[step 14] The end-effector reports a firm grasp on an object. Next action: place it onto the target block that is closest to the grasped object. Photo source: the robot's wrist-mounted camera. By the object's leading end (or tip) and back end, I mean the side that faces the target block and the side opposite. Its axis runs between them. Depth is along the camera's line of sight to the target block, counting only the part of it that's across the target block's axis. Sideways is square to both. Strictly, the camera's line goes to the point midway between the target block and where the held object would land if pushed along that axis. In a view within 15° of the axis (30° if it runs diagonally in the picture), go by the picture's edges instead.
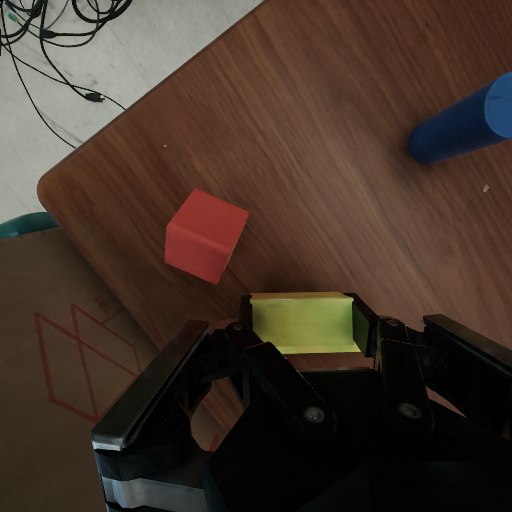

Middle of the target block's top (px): (305, 334)
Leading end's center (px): (294, 312)
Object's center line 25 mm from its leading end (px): (301, 321)
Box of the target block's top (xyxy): [242, 312, 369, 355]
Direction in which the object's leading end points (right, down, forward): [-0.02, -0.01, 1.00]
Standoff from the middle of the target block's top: 3.6 mm
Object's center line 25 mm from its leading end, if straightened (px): (300, 327)
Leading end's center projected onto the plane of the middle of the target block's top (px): (293, 310)
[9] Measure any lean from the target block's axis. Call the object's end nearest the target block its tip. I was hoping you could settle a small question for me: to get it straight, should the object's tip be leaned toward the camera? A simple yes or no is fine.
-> Yes
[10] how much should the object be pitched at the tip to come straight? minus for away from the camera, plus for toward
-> +7°
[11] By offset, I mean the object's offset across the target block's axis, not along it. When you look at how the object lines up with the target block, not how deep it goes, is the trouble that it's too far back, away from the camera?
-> No
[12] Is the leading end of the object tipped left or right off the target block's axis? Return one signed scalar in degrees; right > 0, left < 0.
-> -3
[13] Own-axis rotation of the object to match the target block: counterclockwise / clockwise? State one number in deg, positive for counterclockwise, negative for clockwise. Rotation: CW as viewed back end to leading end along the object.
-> 1
